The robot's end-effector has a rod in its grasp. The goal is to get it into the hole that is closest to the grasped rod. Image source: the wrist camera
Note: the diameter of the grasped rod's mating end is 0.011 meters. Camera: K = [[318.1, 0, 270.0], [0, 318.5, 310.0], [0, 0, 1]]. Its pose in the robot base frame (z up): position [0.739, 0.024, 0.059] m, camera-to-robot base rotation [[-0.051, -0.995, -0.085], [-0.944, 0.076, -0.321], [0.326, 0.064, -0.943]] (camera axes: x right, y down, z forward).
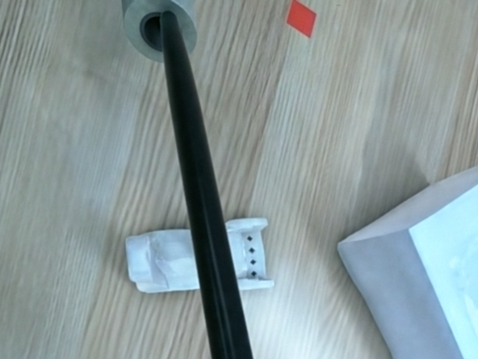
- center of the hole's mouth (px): (161, 33)
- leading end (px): (168, 17)
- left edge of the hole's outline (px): (143, 31)
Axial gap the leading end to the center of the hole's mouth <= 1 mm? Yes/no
yes
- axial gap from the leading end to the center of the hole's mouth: 0.5 mm
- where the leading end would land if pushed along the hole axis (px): (168, 16)
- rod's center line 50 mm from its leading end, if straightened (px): (178, 125)
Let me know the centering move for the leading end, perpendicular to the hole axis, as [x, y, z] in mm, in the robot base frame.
[-1.6, 2.9, -8.1]
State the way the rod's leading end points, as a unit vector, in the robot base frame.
[0.90, 0.03, -0.42]
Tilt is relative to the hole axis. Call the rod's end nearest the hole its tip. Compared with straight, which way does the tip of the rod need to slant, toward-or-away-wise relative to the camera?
Toward the camera
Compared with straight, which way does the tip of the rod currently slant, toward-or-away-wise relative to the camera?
Away from the camera
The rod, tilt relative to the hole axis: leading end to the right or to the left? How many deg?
left, 3 degrees
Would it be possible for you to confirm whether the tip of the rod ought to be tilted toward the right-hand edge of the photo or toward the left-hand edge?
It ought to be tilted toward the right-hand edge.
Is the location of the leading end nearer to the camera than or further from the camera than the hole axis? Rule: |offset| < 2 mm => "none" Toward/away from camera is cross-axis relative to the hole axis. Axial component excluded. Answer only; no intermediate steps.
nearer
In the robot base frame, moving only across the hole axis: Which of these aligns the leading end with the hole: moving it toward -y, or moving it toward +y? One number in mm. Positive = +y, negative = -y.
2.9
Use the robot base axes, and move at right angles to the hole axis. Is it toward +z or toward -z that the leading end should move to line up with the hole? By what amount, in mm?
-z, 8.1 mm
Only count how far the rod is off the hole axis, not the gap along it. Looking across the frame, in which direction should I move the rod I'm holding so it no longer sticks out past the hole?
To the left.
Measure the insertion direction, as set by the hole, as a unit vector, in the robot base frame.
[0.98, 0.00, -0.20]
